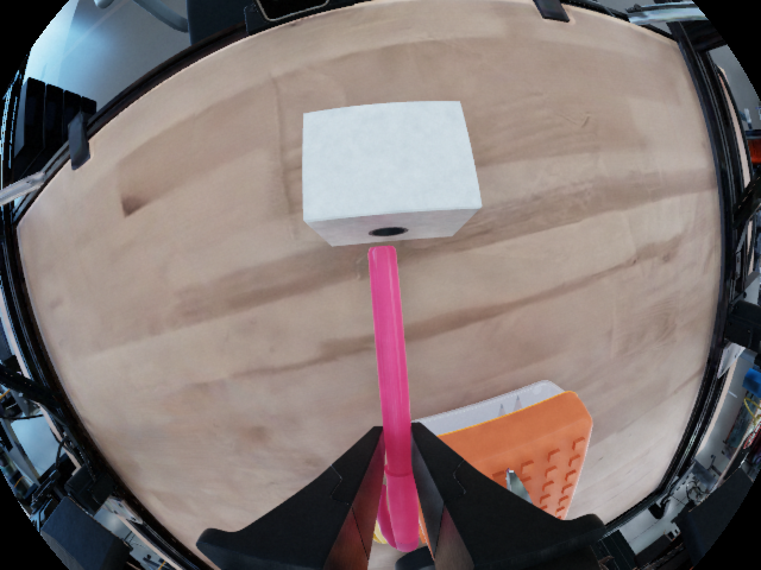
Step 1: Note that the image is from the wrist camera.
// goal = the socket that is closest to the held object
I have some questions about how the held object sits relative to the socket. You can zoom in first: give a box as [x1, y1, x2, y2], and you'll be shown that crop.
[260, 170, 460, 370]
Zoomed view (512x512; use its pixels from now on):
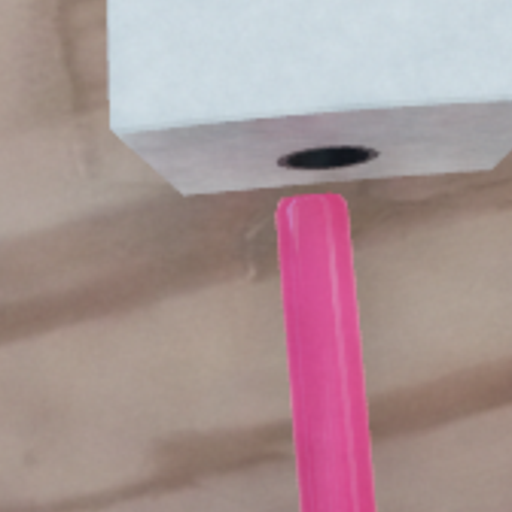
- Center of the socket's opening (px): [327, 158]
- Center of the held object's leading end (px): [310, 197]
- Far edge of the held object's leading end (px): [311, 201]
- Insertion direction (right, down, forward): [-0.08, -1.00, 0.05]
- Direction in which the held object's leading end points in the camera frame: [-0.09, -1.00, -0.02]
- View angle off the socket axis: 77°
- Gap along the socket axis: 0.0065 m
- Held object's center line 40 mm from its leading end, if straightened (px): [335, 497]
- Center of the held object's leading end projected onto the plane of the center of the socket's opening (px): [306, 150]
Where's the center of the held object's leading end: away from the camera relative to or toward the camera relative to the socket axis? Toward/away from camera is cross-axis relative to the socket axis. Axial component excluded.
Toward
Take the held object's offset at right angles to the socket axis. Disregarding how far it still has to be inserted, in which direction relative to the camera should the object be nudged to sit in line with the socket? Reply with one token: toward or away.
away
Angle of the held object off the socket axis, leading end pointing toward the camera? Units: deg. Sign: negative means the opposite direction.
4
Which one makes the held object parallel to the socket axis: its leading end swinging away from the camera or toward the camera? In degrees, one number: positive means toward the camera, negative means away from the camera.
-4
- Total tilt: 4°
